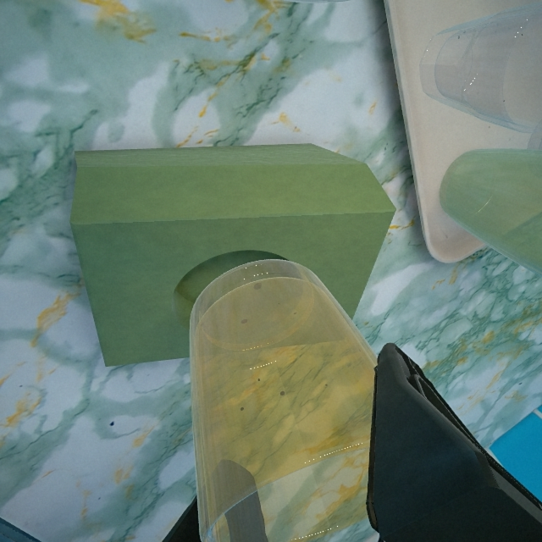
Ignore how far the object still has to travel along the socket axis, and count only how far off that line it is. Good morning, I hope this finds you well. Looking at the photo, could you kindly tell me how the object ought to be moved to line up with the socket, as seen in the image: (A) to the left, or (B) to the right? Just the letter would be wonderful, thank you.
A

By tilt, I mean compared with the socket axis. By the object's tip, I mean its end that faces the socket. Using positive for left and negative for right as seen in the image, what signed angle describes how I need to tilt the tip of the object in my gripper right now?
-4°

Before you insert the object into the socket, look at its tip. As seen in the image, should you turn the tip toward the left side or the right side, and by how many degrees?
The right side, 4 degrees

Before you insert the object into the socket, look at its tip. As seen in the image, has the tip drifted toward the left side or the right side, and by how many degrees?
The left side, 4 degrees

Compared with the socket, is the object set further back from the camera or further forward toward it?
Further forward

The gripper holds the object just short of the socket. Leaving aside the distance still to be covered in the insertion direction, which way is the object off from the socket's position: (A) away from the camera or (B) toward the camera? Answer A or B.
B

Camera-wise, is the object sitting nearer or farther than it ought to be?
nearer
